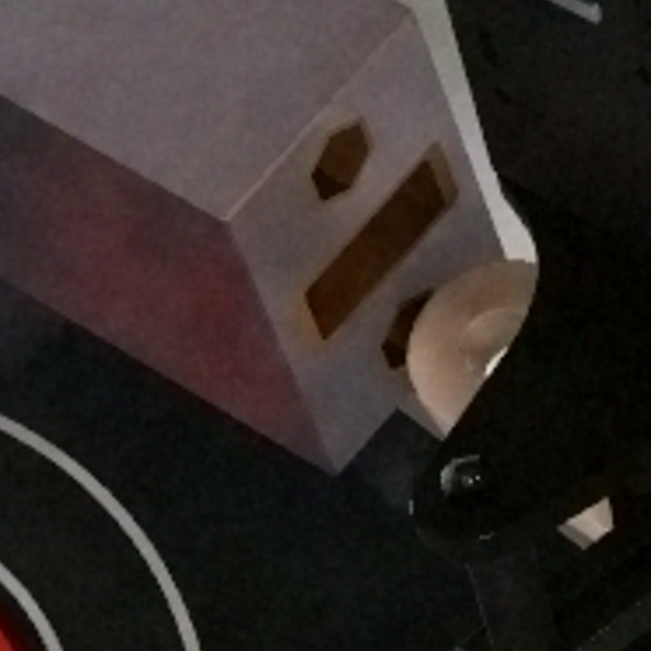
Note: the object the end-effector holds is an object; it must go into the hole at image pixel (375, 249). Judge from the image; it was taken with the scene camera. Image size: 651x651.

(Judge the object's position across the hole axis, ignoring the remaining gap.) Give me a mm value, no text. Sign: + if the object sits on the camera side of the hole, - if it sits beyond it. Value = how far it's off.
-8
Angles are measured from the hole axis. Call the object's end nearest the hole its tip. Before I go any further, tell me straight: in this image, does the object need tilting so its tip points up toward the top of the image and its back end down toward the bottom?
No
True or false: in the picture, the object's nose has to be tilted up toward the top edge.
False
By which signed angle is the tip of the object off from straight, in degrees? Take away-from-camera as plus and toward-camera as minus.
+2°
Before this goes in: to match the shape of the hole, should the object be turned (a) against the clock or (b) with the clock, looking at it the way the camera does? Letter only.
b
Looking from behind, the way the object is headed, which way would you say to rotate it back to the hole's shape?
Clockwise.
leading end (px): (444, 310)
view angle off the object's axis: 57°
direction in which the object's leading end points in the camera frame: [-0.63, -0.47, 0.62]
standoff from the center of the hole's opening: 6 mm
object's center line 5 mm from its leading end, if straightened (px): (480, 331)
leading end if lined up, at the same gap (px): (420, 275)
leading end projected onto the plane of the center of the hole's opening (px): (399, 285)
